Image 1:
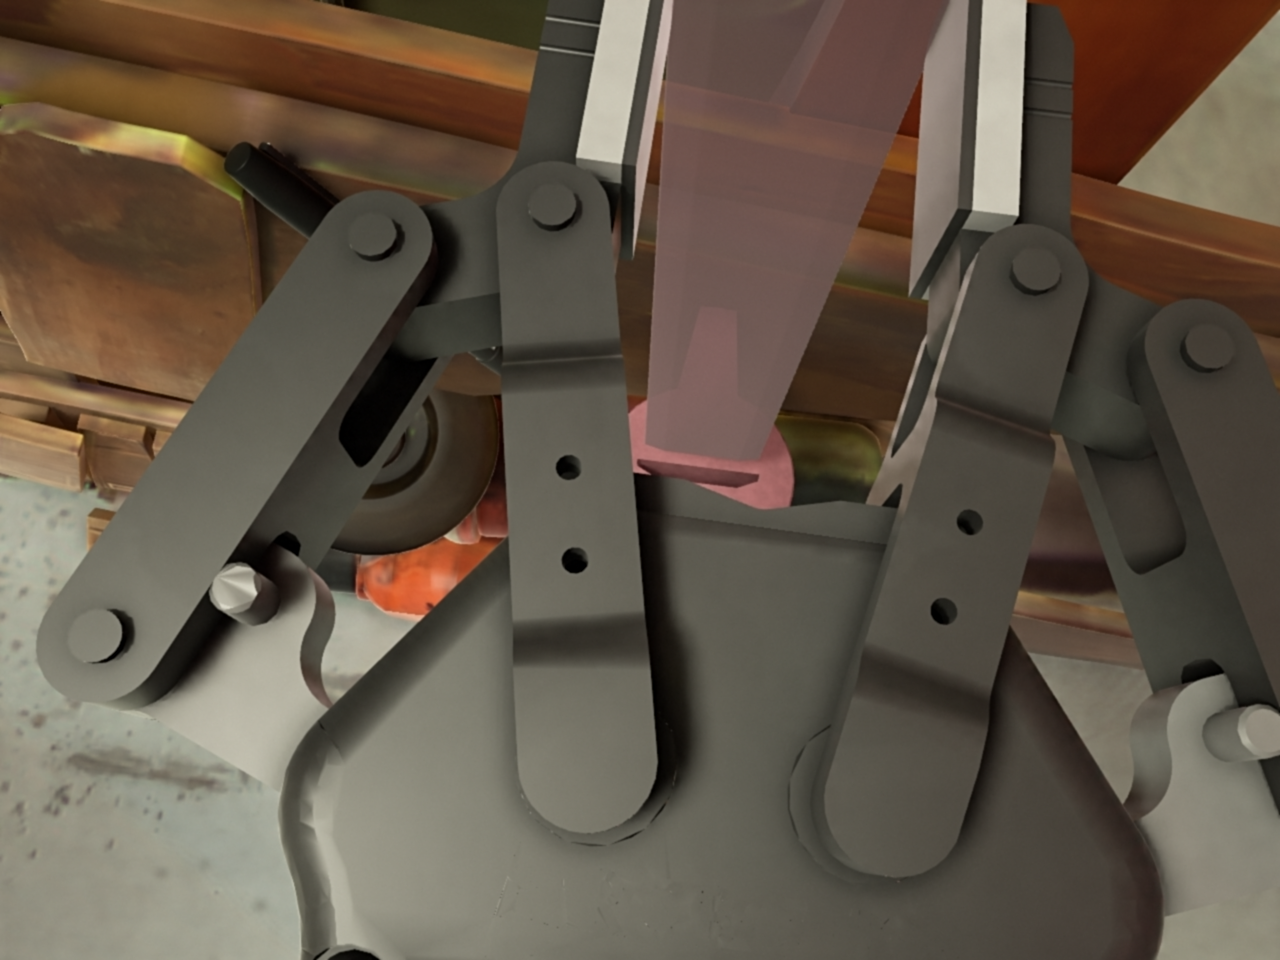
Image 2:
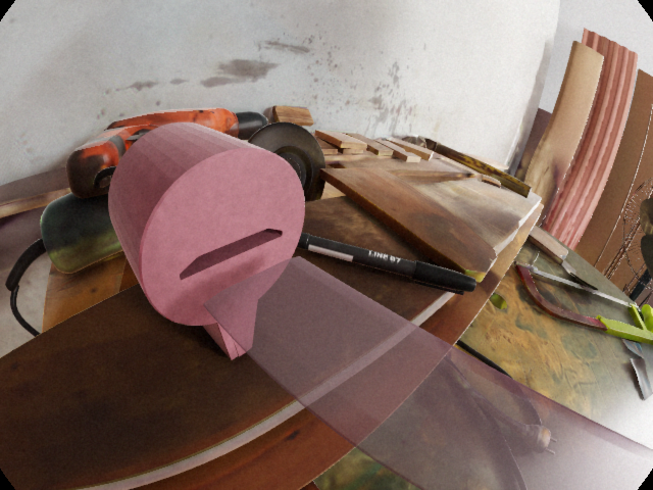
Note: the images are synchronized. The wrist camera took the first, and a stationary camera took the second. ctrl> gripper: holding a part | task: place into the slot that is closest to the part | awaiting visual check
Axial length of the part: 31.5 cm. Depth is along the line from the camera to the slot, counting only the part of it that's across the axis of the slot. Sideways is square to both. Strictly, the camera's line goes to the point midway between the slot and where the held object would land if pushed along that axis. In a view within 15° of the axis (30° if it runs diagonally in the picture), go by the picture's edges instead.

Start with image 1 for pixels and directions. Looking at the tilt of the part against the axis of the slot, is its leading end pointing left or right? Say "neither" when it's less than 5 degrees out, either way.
neither

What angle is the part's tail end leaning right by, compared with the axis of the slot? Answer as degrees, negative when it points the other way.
1

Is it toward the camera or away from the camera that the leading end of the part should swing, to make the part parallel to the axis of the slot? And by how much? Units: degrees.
toward, 5 degrees

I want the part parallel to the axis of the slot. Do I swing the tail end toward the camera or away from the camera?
away

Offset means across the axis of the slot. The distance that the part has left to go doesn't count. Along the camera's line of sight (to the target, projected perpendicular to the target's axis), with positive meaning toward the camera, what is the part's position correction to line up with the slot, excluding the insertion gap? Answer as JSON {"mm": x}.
{"mm": 3.4}

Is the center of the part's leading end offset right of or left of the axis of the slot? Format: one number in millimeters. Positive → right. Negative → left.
0.2
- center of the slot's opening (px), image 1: [697, 474]
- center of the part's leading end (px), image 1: [701, 452]
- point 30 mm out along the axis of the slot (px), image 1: [702, 439]
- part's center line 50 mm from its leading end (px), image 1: [713, 402]
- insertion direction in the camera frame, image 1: [-0.01, 0.33, 0.94]
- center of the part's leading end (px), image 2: [256, 276]
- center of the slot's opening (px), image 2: [235, 248]
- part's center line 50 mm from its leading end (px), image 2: [411, 386]
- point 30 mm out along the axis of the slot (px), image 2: [306, 308]
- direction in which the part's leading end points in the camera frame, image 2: [-0.75, -0.40, 0.53]
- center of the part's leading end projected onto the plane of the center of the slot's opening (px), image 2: [235, 257]
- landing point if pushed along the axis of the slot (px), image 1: [699, 464]
